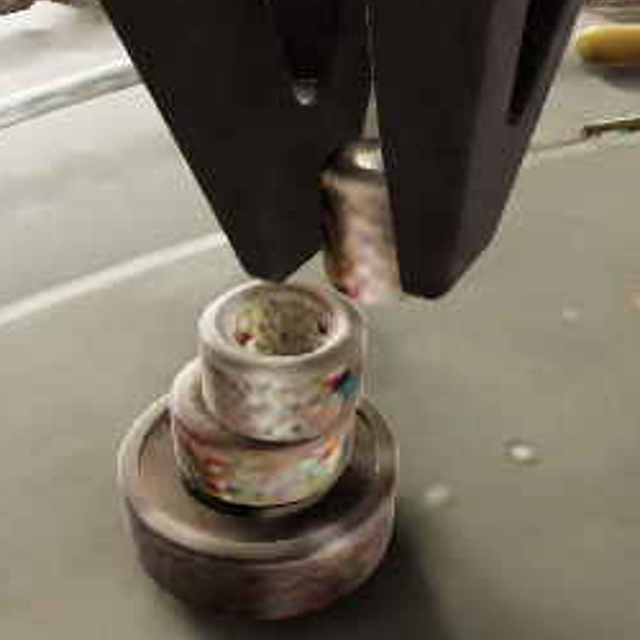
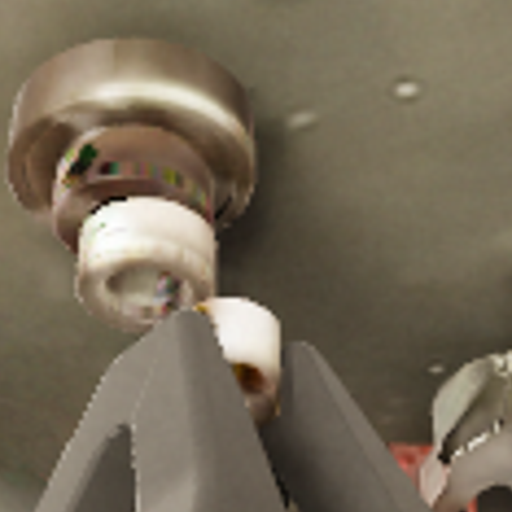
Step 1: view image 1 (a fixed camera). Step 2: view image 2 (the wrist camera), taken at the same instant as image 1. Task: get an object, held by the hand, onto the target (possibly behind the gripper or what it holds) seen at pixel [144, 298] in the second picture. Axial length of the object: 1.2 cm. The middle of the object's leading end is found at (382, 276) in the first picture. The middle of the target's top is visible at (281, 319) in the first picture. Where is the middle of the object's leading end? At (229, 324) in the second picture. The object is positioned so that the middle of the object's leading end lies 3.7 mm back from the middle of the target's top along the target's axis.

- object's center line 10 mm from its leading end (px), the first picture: (383, 179)
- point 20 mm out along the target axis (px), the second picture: (136, 449)
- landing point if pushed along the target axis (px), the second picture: (229, 298)
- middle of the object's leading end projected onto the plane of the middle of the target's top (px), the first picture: (380, 308)
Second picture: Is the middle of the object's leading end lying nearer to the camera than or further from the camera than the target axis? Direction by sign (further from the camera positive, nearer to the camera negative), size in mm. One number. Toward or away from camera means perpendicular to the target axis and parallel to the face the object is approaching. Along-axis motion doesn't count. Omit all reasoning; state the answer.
-0.6
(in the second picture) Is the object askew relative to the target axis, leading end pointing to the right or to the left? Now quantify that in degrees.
right, 3°
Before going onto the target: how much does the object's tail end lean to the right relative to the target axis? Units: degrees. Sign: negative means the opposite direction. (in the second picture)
-3
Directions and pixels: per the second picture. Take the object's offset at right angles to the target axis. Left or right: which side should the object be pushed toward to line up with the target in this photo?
left
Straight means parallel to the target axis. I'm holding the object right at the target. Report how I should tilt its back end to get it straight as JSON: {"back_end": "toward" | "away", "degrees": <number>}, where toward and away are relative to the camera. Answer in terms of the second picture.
{"back_end": "away", "degrees": 3}
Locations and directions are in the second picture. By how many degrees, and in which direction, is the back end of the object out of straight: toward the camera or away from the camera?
3°, toward the camera
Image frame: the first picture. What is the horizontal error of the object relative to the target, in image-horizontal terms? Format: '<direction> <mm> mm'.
right 9.2 mm
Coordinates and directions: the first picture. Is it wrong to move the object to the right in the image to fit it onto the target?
Yes
